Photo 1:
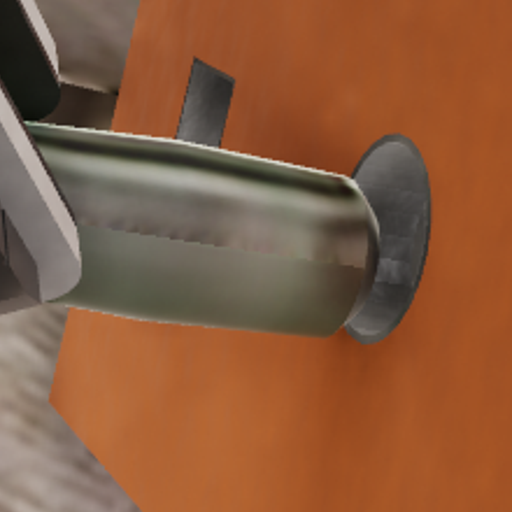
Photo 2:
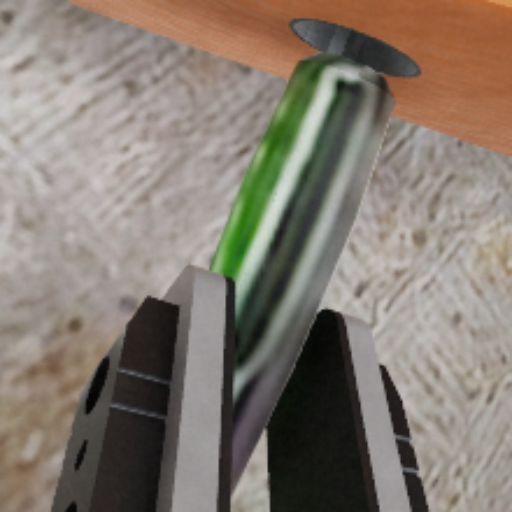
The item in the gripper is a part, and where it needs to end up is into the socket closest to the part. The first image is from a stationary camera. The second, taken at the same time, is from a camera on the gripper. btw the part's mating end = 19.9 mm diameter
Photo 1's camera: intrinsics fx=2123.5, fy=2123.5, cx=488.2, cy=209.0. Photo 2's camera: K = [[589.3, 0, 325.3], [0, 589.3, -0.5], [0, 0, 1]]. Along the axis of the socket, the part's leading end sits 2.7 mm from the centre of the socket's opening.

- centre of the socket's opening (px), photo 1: (379, 238)
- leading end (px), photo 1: (353, 260)
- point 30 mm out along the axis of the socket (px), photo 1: (144, 200)
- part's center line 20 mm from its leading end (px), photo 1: (197, 236)
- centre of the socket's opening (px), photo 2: (353, 49)
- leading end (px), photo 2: (351, 68)
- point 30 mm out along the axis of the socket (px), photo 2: (292, 213)
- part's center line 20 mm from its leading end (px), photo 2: (310, 172)
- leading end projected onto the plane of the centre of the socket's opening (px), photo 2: (356, 54)
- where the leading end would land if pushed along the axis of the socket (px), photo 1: (373, 263)
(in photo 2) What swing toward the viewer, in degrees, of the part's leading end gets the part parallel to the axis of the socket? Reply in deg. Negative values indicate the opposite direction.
-1
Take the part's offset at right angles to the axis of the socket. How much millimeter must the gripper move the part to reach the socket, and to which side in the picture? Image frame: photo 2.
0.8 mm to the left
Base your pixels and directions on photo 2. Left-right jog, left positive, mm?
0.8 mm
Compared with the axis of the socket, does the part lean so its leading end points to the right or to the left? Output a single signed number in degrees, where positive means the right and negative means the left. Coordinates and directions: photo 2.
1
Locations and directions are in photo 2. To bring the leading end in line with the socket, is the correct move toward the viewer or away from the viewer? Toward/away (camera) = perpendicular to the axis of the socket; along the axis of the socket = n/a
toward
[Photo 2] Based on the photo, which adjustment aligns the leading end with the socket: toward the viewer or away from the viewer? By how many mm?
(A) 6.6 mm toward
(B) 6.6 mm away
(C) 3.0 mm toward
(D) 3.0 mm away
C
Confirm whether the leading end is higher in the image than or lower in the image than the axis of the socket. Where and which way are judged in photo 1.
lower
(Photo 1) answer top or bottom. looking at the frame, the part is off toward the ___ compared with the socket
bottom
